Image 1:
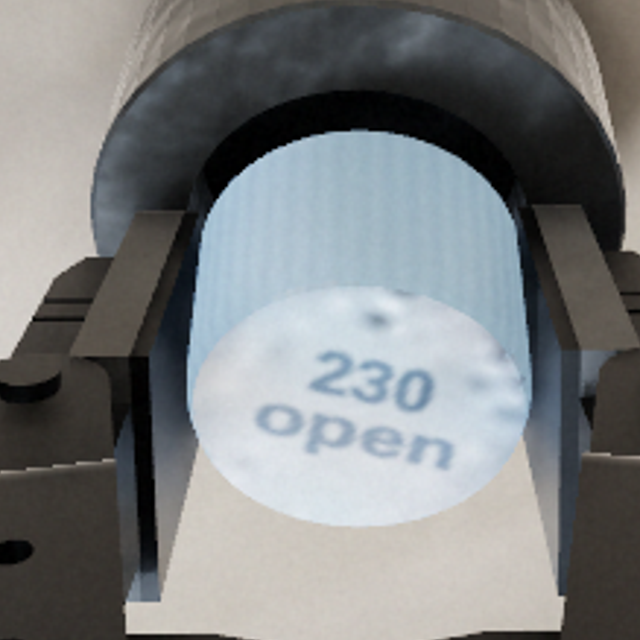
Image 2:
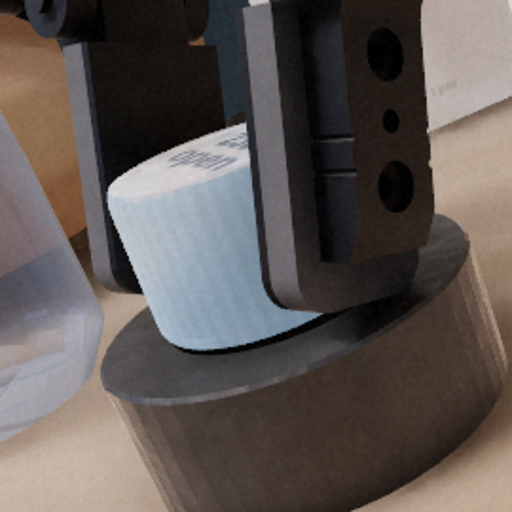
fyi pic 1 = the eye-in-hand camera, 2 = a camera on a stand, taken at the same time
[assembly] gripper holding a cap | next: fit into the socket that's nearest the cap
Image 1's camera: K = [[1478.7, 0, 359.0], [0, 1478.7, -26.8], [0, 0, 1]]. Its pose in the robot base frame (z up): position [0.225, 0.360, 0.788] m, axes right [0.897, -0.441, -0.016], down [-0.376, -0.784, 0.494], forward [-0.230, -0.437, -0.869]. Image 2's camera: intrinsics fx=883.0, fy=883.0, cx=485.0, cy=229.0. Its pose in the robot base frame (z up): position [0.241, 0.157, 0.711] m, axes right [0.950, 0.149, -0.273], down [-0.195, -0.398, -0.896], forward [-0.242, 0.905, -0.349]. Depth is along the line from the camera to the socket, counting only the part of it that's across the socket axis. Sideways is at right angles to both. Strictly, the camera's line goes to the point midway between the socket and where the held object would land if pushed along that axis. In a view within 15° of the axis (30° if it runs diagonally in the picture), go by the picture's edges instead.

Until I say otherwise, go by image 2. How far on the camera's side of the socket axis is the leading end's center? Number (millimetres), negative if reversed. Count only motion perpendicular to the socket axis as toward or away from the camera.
1

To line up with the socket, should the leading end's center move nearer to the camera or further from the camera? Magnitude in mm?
Further, 1 mm

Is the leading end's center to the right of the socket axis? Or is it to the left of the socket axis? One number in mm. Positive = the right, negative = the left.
-2

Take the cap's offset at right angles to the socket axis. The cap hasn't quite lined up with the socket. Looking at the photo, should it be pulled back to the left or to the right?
It should be pulled back to the right.

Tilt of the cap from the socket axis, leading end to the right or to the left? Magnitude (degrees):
0 degrees
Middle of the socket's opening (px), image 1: (357, 231)
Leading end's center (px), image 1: (359, 255)
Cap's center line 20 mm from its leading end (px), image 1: (358, 395)
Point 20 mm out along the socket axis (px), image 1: (354, 368)
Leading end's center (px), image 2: (275, 289)
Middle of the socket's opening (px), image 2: (287, 289)
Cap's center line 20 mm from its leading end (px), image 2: (225, 165)
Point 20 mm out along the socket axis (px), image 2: (238, 167)
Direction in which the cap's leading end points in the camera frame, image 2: [0.27, 0.89, 0.36]
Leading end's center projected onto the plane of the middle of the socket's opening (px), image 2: (278, 296)
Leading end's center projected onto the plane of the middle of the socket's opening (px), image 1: (360, 248)
